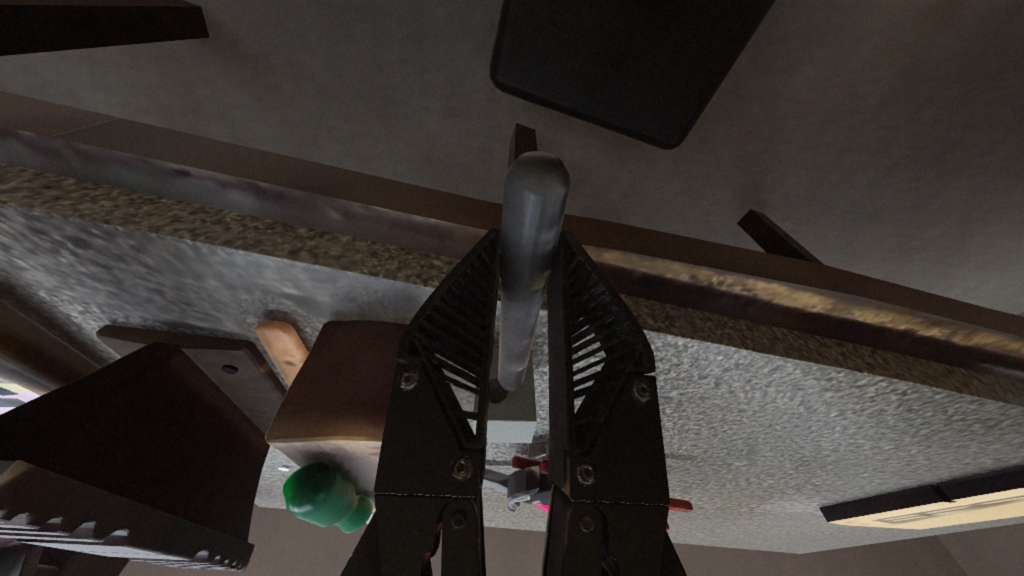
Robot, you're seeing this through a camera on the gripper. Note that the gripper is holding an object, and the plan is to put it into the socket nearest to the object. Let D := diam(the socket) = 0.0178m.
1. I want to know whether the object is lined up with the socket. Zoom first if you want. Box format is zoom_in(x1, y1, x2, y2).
zoom_in(420, 270, 570, 420)
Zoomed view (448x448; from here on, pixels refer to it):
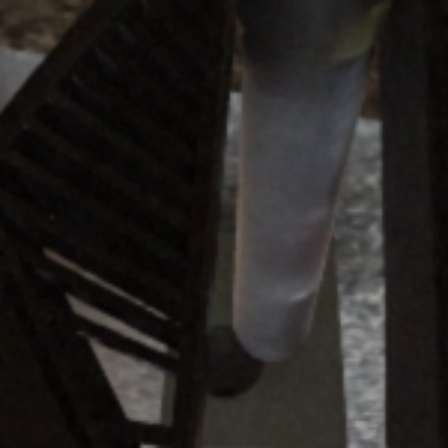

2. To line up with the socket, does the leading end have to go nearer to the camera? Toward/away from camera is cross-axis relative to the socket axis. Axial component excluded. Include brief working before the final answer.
Leading end at (270, 328), socket at (225, 360)
Gap along the axis ≈ 21.5 mm
Pushed straight in, it lands at (265, 378)
Its miss has a component of 15.7 px nearer to the camera
Scale that way ≈ 4.15 px/mm
Offset = 15.7 / 4.15 = 3.8 mm
Final answer: no

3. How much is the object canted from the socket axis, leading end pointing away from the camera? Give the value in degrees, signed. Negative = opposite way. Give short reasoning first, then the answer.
If it were straight, the object would be seen about 30° from end-on
It's seen about 22° from end-on
Its tail end leans 30 - 22 = 8° nearer to the camera, so its leading end points further from the camera
Final answer: 8
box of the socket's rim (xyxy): [186, 324, 264, 397]
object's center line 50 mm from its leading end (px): (286, 208)
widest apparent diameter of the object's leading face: 70 px
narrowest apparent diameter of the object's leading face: 67 px
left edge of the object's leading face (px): (235, 325)
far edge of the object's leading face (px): (272, 294)
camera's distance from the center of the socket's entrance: 21.6 cm
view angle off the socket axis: 28°
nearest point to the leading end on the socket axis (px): (227, 309)
